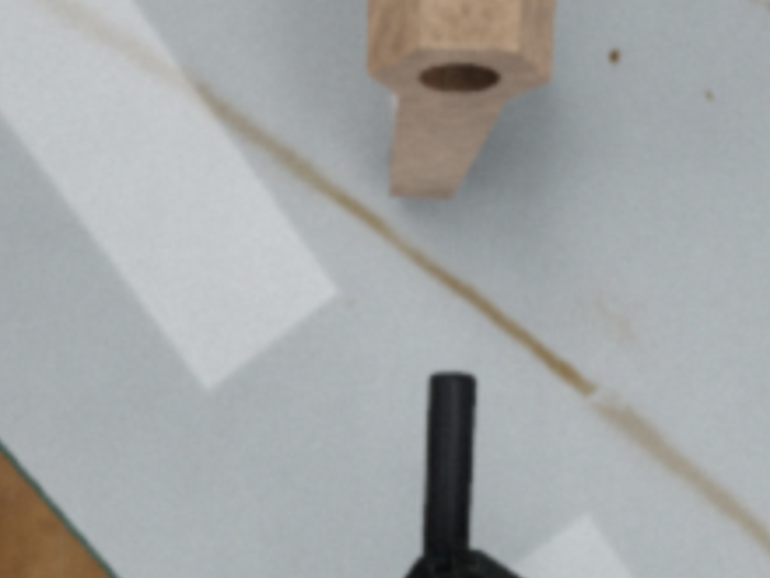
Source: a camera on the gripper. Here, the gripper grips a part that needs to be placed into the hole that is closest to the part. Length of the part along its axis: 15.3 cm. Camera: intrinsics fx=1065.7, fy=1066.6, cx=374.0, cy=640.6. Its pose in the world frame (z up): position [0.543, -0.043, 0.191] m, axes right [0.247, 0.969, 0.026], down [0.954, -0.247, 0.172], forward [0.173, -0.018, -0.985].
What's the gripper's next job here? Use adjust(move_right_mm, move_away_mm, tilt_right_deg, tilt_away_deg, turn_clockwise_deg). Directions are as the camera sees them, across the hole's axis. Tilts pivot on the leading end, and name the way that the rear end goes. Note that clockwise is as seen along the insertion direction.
adjust(-0.6, 2.4, 0, -1, 0)
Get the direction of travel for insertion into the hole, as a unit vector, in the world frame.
[-0.96, 0.27, 0.00]
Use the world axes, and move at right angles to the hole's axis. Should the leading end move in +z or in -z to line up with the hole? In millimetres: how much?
-z, 2 mm
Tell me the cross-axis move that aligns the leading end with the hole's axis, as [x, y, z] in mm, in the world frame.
[-0.1, -0.3, -2.4]
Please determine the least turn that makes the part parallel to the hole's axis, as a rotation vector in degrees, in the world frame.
[0, -1, 0]
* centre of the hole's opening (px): (459, 78)
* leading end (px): (452, 373)
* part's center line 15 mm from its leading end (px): (447, 500)
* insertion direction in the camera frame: [0.03, -0.98, -0.17]
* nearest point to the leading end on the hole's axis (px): (448, 374)
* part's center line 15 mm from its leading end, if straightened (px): (447, 500)
